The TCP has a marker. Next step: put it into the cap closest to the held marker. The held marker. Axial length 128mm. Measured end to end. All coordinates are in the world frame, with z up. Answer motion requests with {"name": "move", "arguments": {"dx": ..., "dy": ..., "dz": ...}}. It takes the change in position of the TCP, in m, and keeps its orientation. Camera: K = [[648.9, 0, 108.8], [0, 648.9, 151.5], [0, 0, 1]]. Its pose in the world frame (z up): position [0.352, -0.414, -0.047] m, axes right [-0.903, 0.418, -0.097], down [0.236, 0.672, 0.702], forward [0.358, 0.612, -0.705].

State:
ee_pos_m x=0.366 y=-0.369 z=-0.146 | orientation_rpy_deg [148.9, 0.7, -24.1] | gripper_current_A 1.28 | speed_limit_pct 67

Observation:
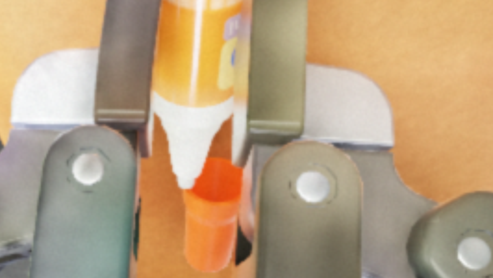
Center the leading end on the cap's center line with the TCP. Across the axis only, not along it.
{"name": "move", "arguments": {"dx": -0.006, "dy": 0.003, "dz": -0.006}}

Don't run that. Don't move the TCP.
{"name": "move", "arguments": {"dx": 0.000, "dy": 0.000, "dz": 0.000}}
